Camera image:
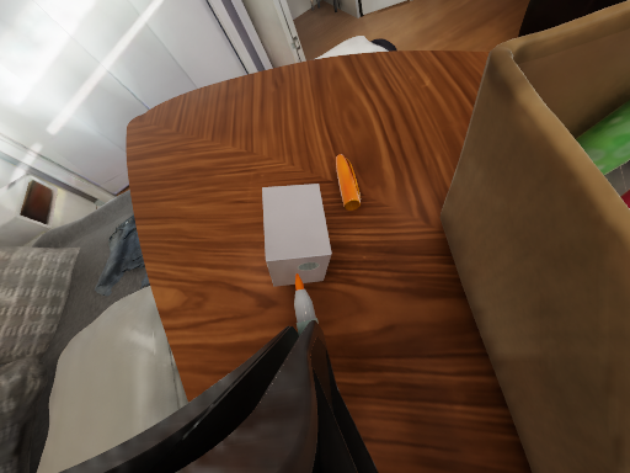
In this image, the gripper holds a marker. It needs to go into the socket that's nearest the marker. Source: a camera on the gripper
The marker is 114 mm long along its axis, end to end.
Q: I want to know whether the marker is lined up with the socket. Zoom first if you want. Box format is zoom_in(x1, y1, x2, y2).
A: zoom_in(230, 220, 360, 350)
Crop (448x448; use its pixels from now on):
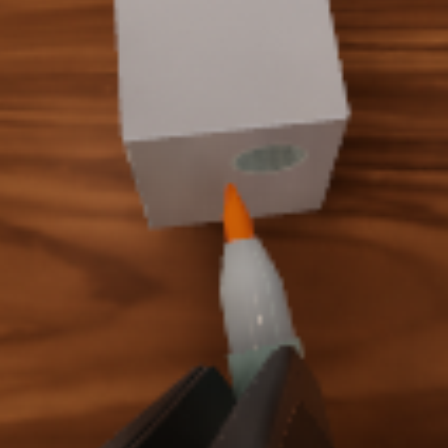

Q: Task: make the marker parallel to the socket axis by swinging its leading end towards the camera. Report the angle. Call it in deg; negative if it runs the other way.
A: -14

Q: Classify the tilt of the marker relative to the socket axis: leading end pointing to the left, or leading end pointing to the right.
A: left

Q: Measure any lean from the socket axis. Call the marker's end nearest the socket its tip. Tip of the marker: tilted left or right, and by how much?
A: Left by 5°

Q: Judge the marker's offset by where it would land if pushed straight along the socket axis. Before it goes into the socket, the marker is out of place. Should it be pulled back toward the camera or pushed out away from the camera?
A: Pushed out
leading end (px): [229, 182]
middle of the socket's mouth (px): [269, 159]
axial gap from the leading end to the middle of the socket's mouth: 4.6 mm
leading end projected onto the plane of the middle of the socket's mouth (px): [226, 155]
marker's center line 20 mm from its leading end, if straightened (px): [242, 308]
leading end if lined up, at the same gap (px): [272, 185]
